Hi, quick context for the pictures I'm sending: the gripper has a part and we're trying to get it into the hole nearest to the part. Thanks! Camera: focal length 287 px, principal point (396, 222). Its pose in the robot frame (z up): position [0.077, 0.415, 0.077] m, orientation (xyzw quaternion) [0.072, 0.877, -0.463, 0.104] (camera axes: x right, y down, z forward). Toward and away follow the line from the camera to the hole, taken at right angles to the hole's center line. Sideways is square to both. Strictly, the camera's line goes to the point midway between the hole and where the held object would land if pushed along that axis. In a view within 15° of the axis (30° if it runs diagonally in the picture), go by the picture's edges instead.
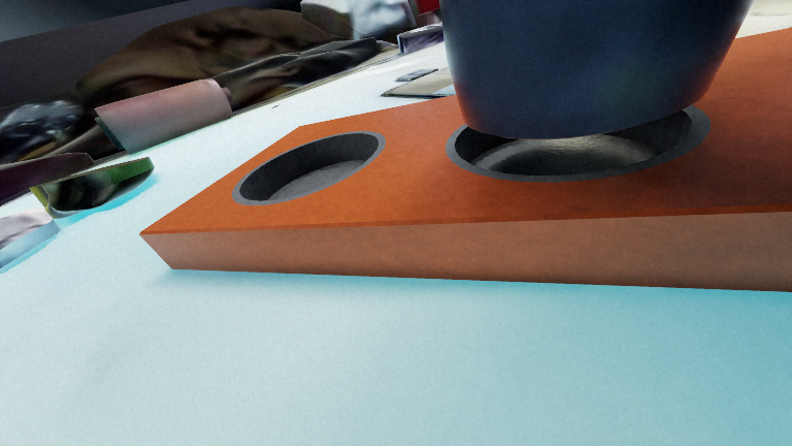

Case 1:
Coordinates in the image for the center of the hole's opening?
(554, 127)
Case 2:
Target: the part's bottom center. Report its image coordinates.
(563, 105)
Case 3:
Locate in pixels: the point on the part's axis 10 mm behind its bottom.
(567, 50)
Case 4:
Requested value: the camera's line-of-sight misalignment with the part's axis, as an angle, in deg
73°
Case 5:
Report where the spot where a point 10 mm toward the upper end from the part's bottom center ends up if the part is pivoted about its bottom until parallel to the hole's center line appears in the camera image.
(567, 50)
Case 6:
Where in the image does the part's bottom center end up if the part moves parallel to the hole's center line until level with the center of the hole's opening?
(561, 129)
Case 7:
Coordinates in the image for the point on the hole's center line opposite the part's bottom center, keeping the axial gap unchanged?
(555, 103)
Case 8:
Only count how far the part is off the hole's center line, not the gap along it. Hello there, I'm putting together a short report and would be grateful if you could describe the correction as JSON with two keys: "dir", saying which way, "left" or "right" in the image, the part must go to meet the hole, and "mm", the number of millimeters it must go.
{"dir": "left", "mm": 1}
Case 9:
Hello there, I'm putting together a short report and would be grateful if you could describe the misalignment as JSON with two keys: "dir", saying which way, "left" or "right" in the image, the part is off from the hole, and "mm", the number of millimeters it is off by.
{"dir": "right", "mm": 1}
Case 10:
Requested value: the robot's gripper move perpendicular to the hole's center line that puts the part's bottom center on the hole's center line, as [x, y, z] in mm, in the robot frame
[0.5, -2.3, 0.0]
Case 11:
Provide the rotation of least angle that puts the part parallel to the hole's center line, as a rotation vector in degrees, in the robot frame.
[0, 0, 0]
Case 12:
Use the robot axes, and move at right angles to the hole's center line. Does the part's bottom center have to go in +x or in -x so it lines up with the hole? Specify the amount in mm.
+x, 1 mm
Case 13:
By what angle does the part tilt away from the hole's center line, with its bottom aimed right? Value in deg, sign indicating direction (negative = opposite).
0
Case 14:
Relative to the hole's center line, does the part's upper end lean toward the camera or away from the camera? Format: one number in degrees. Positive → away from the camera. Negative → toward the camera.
0
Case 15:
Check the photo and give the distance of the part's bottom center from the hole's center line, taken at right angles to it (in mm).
2 mm
